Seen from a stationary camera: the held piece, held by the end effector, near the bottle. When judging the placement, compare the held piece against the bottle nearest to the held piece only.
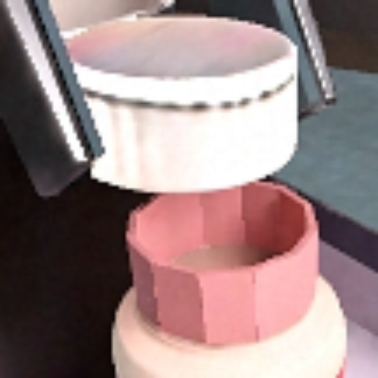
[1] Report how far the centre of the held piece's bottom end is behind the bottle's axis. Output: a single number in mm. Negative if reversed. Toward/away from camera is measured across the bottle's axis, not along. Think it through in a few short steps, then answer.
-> Leading end at [187, 147], bottle at [222, 221]
Gap along the axis ≈ 9.9 mm
Pushed straight on, it lands at [191, 193]
Its miss has a component of 29.2 px away from the viewer
Scale that way ≈ 2.58 px/mm
Offset = 29.2 / 2.58 = 11.3 mm
So: 11.3
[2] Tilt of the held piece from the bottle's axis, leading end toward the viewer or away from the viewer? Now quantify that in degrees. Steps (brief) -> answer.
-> If it were straight, the held piece would be seen about 65° from end-on
It's seen about 67° from end-on
Its top leans 67 - 65 = 2° away from the viewer, so its leading end points toward the viewer
So: 2° toward
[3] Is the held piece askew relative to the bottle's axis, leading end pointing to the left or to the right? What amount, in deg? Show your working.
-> Leading end at [187, 147]
10 mm back along its center line: [183, 94]
If it were straight, that would be at [182, 95]
The difference has a component of 1.0 px to the right
At about 5.62 px/mm, that's 1.0 / 5.62 = 0.2 mm
Its top leans asin(0.2 / 10) = 1° that way, so its leading end points to the left
So: 1° left
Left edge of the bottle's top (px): [125, 227]
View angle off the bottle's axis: 60°
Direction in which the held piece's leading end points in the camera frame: [-0.03, 0.82, 0.58]
